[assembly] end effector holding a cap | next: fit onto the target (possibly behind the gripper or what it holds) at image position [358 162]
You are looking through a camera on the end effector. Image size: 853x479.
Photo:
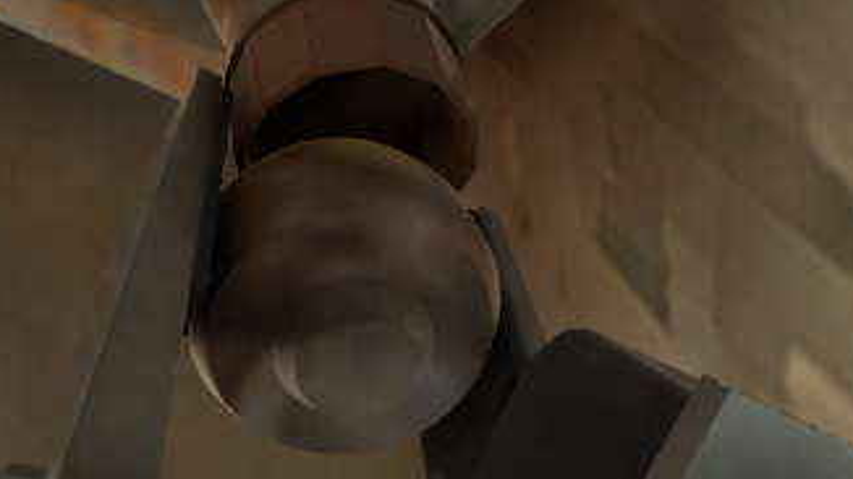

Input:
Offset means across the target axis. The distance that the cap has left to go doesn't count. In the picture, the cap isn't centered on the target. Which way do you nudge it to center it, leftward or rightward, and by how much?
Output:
Rightward, 7 mm
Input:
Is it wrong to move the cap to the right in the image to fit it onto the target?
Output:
No
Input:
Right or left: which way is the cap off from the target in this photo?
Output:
It's off to the left.
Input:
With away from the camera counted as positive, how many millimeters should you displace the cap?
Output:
-10 mm
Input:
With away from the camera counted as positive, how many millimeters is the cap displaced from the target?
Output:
10 mm
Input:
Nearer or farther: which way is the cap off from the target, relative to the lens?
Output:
Farther
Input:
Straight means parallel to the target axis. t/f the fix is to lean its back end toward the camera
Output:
false
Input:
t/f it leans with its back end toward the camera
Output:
true
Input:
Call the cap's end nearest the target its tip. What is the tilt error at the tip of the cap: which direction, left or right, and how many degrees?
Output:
Left, 2.7°
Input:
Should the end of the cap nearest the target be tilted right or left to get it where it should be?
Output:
right
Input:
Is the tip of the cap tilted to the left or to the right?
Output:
The tip is tilted to the left.
